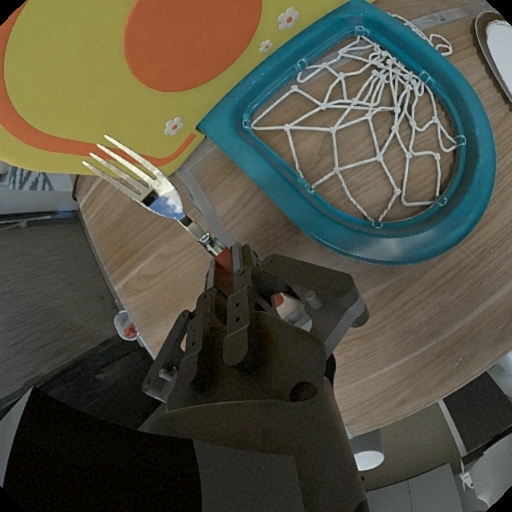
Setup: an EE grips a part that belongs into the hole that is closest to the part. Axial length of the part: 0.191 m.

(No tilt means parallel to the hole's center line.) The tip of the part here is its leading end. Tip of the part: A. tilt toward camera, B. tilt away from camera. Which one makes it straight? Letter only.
A
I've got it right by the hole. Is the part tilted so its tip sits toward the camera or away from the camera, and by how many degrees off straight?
Tip away from the camera, 10.3°
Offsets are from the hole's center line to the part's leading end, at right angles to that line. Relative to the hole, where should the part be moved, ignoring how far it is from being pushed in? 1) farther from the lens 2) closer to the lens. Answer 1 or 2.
2
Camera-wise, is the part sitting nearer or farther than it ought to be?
farther
